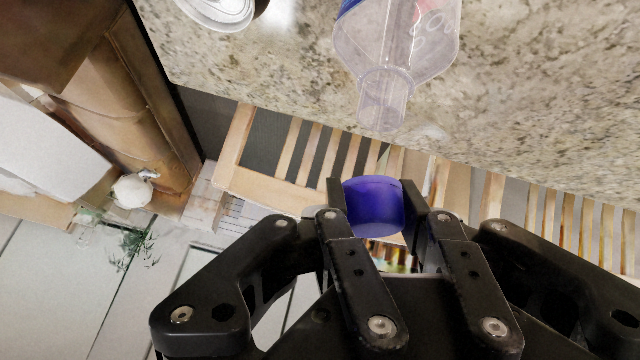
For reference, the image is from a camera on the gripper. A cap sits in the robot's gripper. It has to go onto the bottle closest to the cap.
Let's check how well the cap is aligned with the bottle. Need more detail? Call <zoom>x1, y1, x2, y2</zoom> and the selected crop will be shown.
<zoom>270, 60, 470, 260</zoom>
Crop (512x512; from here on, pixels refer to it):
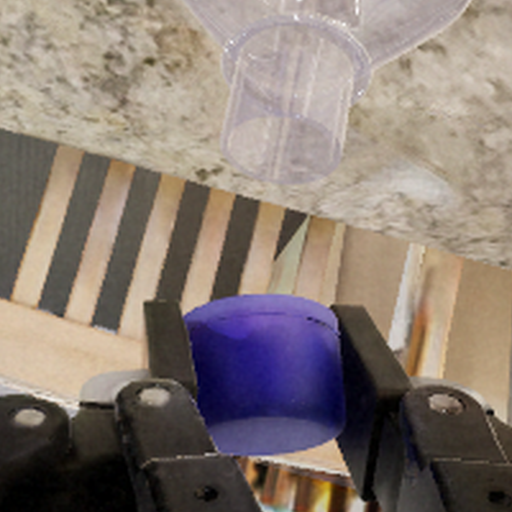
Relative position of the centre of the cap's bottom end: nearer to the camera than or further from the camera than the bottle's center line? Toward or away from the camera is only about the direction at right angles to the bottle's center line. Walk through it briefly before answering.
Leading end at (254, 328), bottle at (279, 150)
Gap along the axis ≈ 38.3 mm
Pushed straight on, it lands at (285, 165)
Its miss has a component of 14.5 px further from the camera
Scale that way ≈ 2.81 px/mm
Offset = 14.5 / 2.81 = 5.2 mm
Final answer: further
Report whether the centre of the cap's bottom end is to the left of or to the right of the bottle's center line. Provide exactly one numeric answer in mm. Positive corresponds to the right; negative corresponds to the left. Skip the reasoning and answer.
+1.7
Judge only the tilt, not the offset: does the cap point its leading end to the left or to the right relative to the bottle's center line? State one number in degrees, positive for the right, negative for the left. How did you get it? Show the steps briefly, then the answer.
Leading end at (254, 328)
20 mm back along its center line: (261, 427)
If it were straight, that would be at (236, 425)
The difference has a component of 24.9 px to the right
At about 5.5 px/mm, that's 24.9 / 5.5 = 4.5 mm
Its back end leans asin(4.5 / 20) = 13° that way, so its leading end points to the left
Final answer: -13
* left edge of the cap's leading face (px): (174, 329)
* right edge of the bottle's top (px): (341, 159)
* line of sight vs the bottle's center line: 54°
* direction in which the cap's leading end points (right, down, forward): [0.00, -0.90, 0.43]
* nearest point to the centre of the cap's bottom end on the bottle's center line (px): (247, 315)
